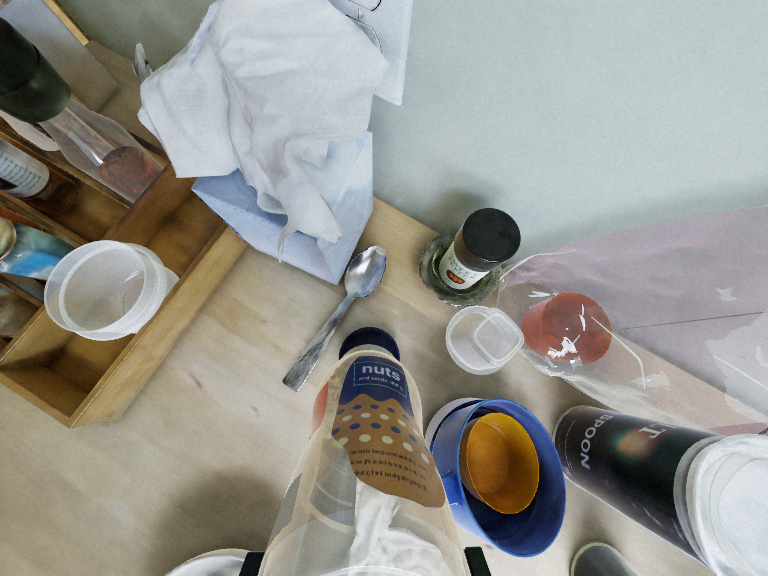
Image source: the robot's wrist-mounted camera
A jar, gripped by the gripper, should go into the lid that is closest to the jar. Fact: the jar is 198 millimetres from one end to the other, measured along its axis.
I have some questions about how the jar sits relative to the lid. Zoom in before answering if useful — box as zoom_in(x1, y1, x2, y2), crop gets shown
zoom_in(110, 146, 540, 576)
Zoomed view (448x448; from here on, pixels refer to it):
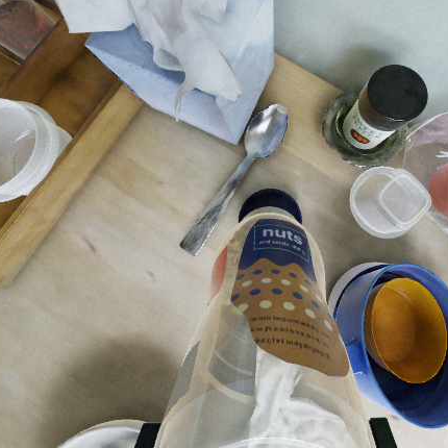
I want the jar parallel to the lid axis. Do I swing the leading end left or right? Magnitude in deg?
0°
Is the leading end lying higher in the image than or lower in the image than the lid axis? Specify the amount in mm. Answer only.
16 mm lower
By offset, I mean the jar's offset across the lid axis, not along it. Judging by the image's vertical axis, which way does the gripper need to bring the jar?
Up
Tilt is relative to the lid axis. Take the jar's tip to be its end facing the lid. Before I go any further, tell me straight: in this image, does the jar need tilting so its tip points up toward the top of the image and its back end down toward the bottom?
No
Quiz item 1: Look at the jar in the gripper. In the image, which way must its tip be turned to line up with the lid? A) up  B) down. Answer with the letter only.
B
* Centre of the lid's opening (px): (270, 220)
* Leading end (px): (269, 237)
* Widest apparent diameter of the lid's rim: 62 px
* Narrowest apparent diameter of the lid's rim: 60 px
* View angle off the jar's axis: 25°
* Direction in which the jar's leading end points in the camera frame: [-0.04, -0.15, 0.99]
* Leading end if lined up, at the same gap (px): (270, 220)
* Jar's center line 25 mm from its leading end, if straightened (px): (268, 238)
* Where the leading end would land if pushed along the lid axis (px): (269, 236)
